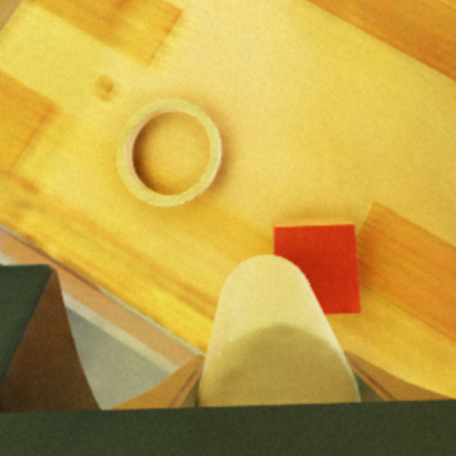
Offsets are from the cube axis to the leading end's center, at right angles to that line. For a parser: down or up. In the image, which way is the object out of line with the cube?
down
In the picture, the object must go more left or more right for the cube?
More right
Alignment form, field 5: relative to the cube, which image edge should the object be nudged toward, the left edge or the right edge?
Right edge
